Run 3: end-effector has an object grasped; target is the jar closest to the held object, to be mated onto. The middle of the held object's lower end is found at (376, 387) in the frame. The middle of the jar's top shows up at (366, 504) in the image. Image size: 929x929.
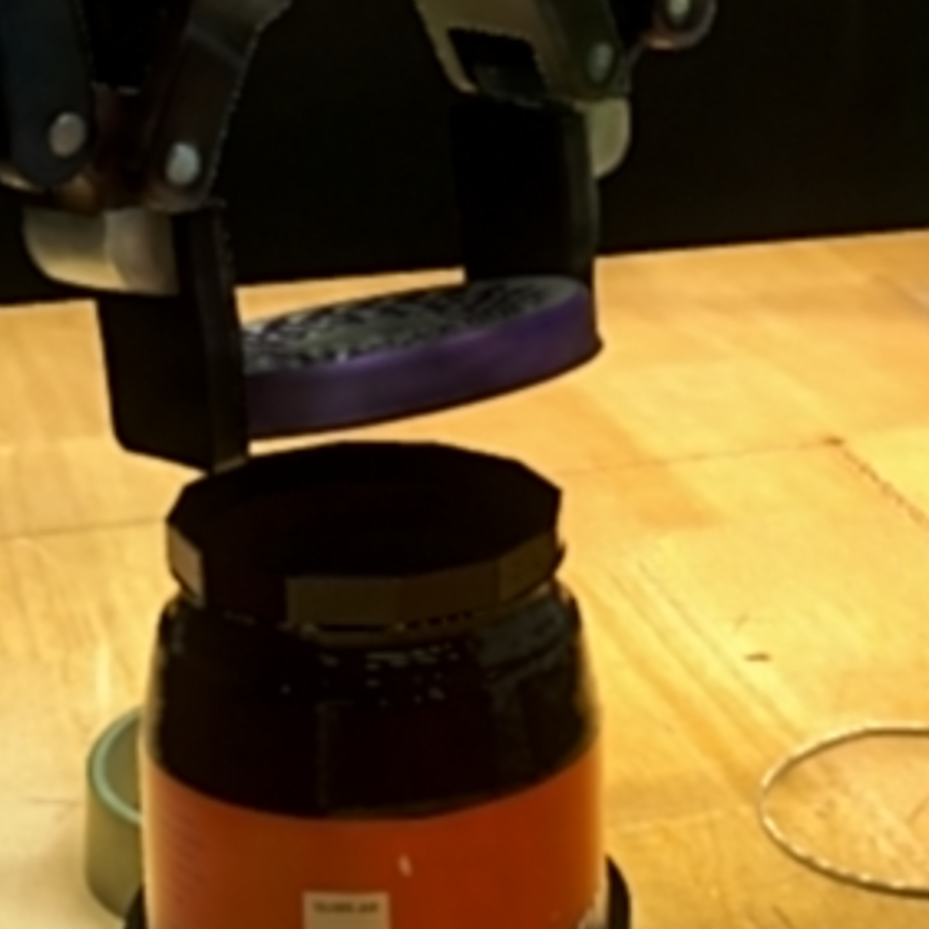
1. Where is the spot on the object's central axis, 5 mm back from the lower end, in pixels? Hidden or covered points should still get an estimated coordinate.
(369, 353)
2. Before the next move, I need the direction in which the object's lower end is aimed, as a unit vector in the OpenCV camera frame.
[0.17, 0.97, 0.18]
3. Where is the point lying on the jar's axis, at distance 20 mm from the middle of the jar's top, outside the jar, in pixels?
(362, 377)
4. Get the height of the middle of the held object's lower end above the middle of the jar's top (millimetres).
22.1 mm
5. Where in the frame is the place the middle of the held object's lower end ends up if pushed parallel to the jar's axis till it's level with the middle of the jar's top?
(380, 531)
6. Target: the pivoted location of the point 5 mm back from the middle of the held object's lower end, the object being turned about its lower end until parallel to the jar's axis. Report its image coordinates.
(375, 354)
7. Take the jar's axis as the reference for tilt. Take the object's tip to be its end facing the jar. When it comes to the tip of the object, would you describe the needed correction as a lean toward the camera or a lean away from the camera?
Away
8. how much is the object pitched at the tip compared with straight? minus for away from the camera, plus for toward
+9.2°
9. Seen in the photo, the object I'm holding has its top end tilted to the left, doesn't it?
Yes
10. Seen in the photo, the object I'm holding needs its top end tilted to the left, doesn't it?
No
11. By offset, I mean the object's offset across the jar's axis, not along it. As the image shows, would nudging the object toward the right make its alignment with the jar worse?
Yes
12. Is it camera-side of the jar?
Yes.
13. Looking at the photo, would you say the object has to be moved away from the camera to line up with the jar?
Yes
